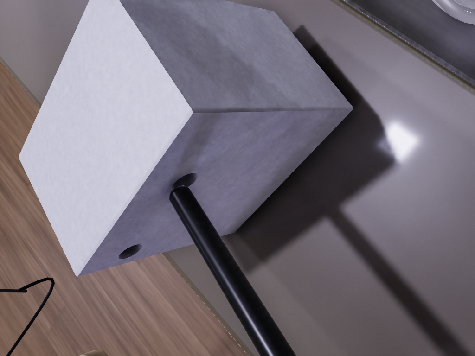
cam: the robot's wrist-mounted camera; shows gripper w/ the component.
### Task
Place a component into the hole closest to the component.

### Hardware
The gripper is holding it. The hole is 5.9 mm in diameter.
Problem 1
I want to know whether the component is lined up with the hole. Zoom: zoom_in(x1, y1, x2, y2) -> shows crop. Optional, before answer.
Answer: zoom_in(80, 120, 270, 310)
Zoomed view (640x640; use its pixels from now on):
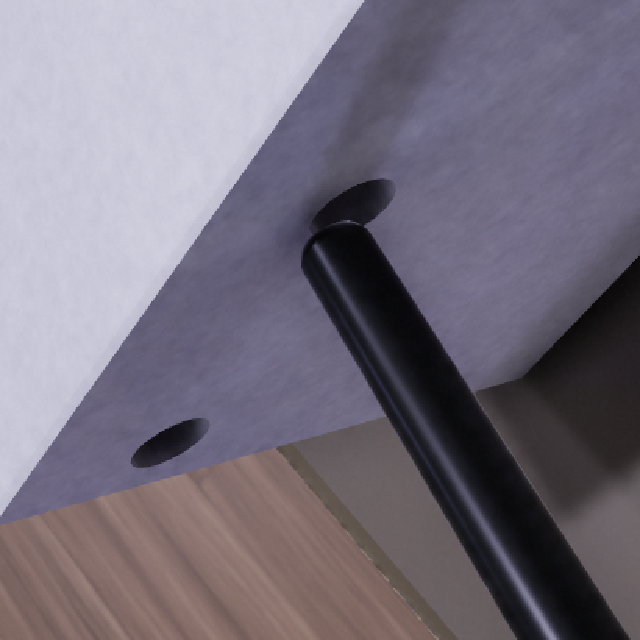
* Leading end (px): (329, 240)
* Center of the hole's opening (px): (353, 209)
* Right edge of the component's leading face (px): (362, 219)
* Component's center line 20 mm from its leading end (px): (497, 516)
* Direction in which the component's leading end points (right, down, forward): [-0.51, -0.72, 0.47]
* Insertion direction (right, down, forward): [-0.52, -0.78, 0.35]
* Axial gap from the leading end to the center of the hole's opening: 1.2 mm
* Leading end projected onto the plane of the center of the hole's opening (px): (319, 224)
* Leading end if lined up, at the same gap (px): (362, 224)
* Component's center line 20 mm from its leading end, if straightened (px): (503, 528)

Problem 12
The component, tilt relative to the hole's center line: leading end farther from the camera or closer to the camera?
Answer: Farther

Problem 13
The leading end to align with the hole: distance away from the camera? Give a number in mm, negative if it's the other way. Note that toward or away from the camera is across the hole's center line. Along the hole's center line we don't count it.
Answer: 0.7
